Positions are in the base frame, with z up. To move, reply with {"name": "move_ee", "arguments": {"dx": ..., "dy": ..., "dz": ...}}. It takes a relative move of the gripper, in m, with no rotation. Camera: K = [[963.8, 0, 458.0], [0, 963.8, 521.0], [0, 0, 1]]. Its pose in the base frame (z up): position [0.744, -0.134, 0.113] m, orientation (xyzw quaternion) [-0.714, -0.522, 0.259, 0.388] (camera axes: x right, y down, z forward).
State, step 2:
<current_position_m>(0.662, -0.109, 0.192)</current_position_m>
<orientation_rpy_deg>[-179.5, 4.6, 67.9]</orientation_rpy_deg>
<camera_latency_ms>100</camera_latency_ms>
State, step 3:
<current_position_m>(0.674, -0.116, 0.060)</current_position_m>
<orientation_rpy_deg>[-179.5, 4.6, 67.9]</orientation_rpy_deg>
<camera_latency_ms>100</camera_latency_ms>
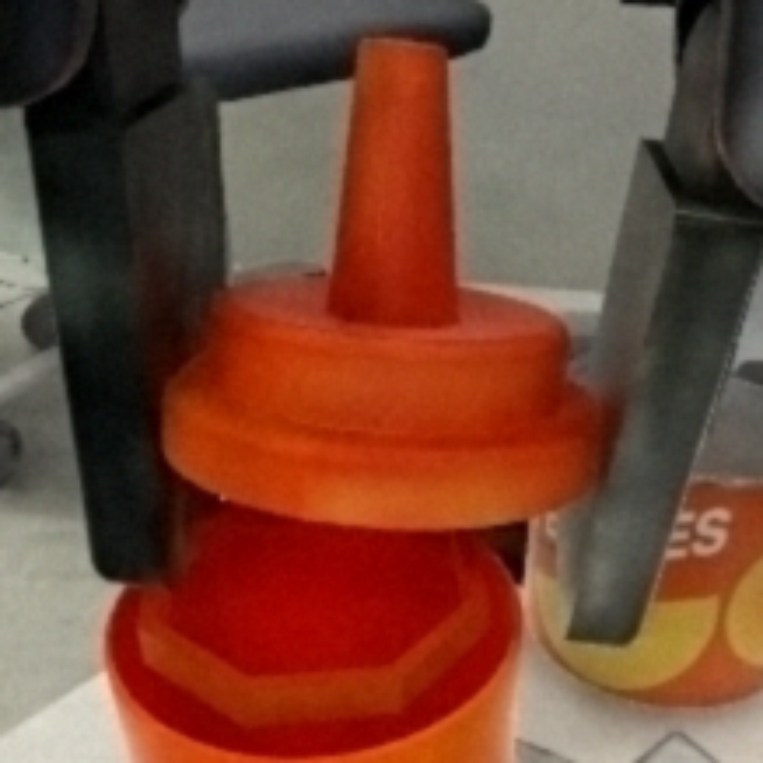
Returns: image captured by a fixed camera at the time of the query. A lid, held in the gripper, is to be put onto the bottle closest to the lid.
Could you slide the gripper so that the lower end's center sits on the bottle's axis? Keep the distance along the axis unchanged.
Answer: {"name": "move_ee", "arguments": {"dx": 0.003, "dy": -0.007, "dz": 0.000}}
